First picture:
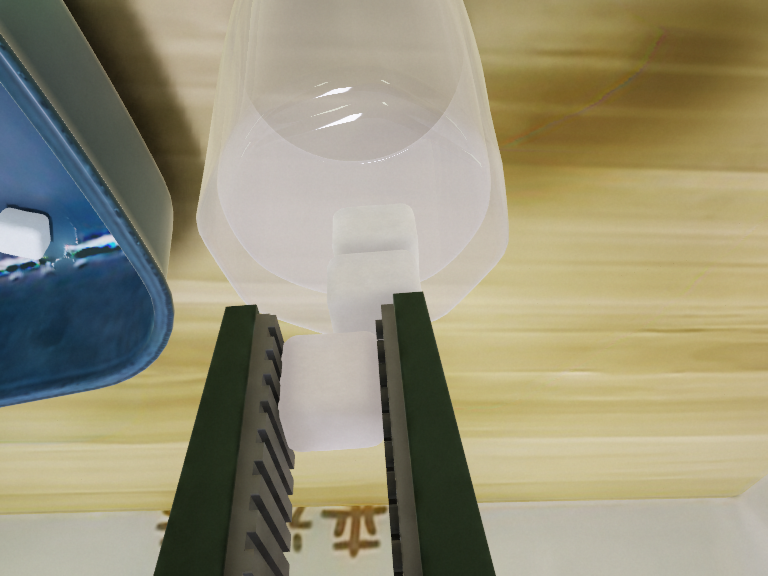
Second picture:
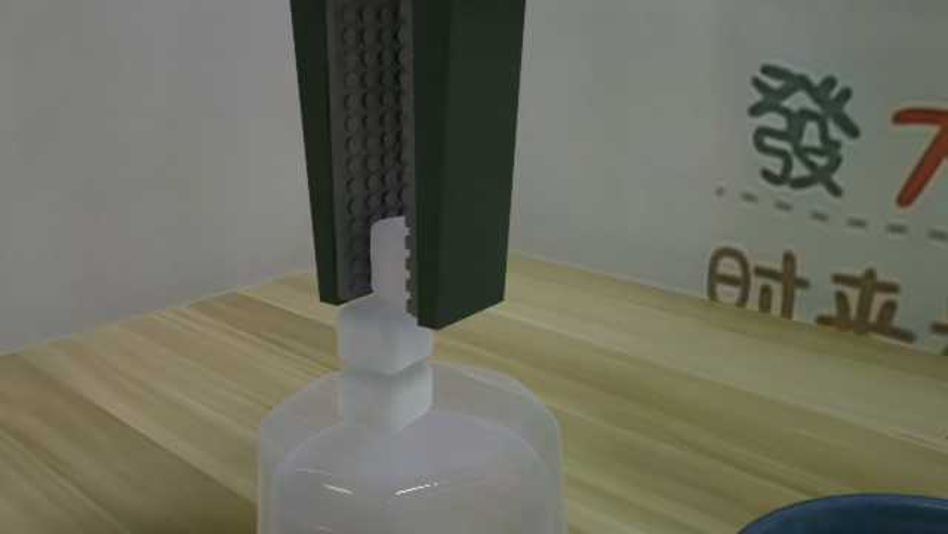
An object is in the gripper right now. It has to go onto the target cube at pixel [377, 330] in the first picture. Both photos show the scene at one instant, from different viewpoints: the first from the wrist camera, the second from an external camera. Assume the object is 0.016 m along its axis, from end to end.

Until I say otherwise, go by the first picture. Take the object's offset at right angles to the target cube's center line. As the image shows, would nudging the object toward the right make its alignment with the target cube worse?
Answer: No

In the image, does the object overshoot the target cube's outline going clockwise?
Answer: Yes.

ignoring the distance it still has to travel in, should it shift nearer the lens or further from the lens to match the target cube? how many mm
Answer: nearer the lens, 1.6 mm

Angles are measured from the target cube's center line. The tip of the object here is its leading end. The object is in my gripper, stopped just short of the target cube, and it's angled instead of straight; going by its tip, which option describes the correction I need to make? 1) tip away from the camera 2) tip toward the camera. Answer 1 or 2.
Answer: 1

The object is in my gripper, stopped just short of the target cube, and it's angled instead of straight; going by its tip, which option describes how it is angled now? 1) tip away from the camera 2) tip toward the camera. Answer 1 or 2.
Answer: 2
